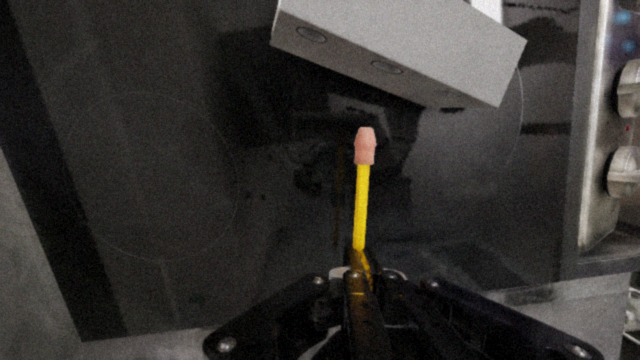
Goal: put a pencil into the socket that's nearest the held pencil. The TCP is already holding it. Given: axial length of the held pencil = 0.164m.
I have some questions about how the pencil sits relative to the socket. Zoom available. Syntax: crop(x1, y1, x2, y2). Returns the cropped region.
crop(280, 30, 480, 230)
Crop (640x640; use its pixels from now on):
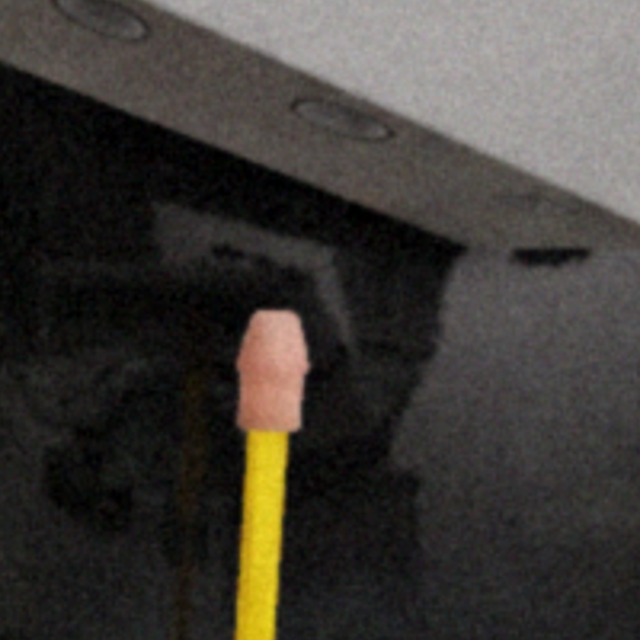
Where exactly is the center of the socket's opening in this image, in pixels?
(341, 121)
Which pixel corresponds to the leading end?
(275, 311)
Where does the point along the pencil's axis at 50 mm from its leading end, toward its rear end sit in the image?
(259, 566)
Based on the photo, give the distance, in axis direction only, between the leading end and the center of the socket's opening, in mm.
35 mm
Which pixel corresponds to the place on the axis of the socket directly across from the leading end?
(278, 312)
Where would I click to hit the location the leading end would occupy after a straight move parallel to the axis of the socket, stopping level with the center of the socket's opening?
(338, 120)
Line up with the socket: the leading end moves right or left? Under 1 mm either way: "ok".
ok
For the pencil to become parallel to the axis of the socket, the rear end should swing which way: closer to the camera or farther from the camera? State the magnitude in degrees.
0°
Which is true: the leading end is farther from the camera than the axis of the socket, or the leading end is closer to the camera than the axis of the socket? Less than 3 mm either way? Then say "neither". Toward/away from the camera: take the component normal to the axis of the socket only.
neither
